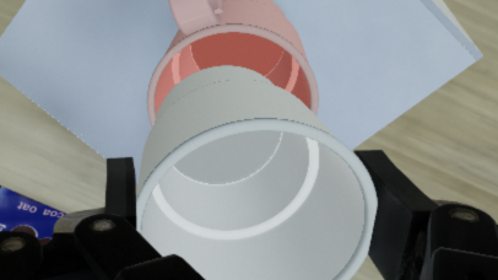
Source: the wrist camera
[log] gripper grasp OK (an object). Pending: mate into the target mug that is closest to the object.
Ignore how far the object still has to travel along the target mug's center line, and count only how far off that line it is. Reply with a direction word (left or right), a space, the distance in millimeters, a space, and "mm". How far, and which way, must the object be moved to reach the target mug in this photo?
right 3 mm

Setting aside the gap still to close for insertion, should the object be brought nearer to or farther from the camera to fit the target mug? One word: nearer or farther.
nearer

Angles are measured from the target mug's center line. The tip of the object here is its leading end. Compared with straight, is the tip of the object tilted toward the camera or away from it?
The tip is tilted 6° away from the camera.

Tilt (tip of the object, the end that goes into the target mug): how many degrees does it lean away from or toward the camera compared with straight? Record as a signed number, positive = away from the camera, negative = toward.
6°

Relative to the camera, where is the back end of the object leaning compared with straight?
Toward the camera

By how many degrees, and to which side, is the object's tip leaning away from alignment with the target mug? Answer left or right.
10 degrees, left

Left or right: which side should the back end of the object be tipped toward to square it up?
Left

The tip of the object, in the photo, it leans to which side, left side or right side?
left
